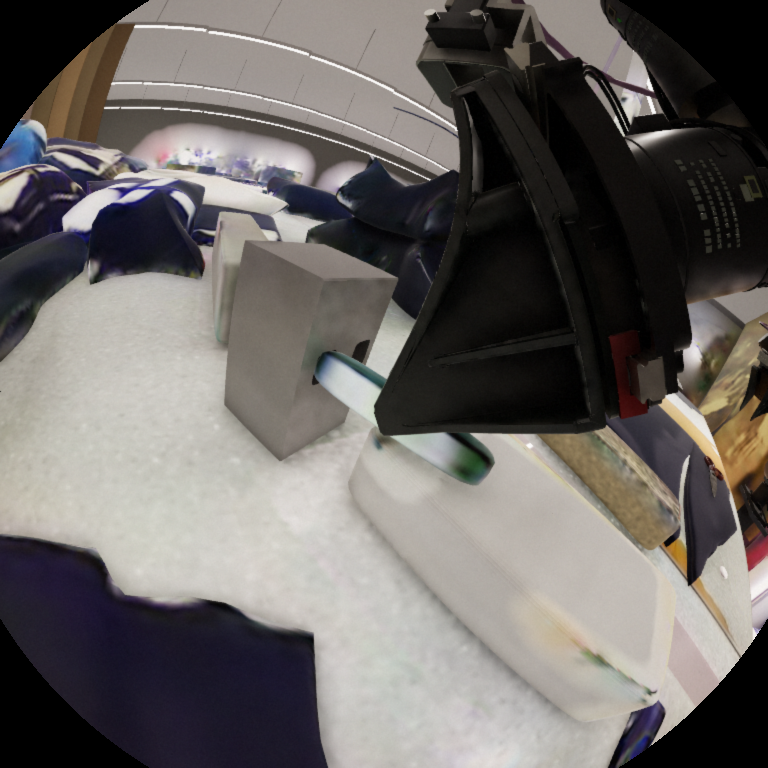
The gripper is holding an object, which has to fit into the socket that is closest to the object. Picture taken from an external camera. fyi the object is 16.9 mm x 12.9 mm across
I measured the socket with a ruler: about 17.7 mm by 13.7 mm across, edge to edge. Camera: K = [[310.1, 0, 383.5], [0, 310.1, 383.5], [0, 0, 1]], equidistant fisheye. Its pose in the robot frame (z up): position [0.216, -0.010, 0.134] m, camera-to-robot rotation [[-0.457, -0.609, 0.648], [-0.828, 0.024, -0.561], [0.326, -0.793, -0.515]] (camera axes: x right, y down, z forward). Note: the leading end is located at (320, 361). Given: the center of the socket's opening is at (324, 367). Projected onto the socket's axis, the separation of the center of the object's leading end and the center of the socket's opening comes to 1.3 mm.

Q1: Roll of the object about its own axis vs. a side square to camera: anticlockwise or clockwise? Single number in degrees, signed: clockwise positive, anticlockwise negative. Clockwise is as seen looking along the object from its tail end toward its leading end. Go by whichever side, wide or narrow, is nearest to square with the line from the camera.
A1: -19

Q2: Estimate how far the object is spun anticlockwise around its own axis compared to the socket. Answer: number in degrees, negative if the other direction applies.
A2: -16

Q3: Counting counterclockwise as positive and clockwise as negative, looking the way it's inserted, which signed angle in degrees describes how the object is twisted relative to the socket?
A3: -16°

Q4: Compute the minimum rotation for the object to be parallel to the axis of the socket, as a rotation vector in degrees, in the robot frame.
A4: [0, 0, -2]

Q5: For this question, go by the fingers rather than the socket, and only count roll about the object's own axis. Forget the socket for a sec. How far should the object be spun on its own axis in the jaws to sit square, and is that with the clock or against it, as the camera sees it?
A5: 11 degrees against the clock

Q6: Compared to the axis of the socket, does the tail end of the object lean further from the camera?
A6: Yes

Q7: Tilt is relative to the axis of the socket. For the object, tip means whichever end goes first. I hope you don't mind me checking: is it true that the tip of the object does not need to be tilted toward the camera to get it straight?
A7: Yes

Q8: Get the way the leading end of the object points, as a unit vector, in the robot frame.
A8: [0.87, 0.49, 0.01]

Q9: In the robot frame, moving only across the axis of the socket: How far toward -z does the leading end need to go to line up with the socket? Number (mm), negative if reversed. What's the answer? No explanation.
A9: 6.2

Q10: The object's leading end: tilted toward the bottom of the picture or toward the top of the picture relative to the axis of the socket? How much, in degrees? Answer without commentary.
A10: 1 degree down

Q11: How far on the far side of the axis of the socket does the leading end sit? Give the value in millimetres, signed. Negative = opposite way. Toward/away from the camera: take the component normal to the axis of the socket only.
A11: -8.2

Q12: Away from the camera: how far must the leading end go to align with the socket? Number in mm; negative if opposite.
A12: 8.2

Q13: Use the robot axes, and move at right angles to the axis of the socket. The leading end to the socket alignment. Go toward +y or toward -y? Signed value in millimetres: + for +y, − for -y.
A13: -5.0
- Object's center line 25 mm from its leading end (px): (364, 391)
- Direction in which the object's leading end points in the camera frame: [-0.80, -0.53, 0.29]
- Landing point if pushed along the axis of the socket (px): (319, 359)
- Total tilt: 2 degrees
